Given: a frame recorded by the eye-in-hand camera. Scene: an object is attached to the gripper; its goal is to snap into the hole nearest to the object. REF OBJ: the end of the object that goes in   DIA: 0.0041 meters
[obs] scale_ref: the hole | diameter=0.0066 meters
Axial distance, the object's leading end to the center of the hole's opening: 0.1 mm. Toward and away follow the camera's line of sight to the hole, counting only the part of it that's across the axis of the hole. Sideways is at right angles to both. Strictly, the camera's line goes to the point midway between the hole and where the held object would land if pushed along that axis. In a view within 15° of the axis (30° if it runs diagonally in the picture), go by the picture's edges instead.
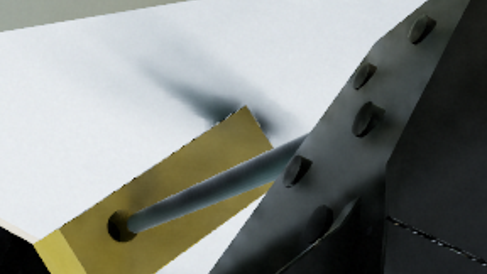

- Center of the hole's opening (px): (123, 225)
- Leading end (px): (134, 223)
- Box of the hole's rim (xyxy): [107, 209, 139, 242]
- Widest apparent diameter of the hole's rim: 33 px
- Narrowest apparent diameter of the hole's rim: 32 px
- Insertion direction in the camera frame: [-0.47, 0.35, 0.81]
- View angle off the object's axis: 21.6°
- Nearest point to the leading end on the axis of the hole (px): (123, 225)
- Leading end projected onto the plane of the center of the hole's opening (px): (134, 224)
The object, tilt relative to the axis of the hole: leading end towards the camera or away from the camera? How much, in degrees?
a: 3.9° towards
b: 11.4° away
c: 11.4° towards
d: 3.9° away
a
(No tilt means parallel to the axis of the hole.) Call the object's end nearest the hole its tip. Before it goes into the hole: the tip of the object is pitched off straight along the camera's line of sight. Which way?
Toward the lens
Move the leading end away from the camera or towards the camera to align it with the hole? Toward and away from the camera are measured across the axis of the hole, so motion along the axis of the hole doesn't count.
Towards
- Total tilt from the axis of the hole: 4.3°
